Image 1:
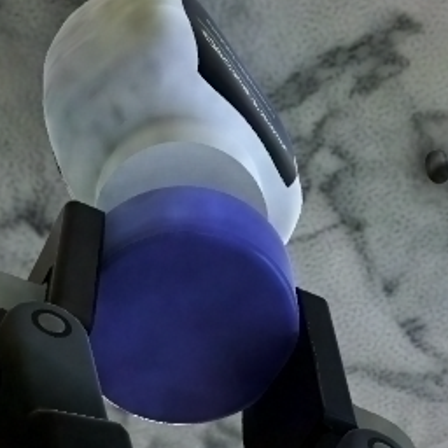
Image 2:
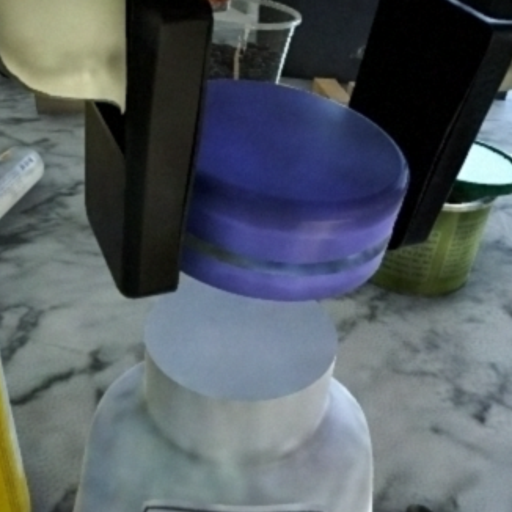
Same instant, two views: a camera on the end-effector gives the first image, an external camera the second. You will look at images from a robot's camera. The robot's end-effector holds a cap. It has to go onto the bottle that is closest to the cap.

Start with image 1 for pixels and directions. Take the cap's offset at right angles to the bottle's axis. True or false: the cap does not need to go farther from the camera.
True

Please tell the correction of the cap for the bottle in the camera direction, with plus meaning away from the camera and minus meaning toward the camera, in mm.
-1.8 mm

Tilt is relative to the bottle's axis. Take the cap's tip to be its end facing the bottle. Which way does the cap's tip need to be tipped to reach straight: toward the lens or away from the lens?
Away from the lens, by 6.2°.

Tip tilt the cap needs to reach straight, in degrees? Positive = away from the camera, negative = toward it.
+6.2°
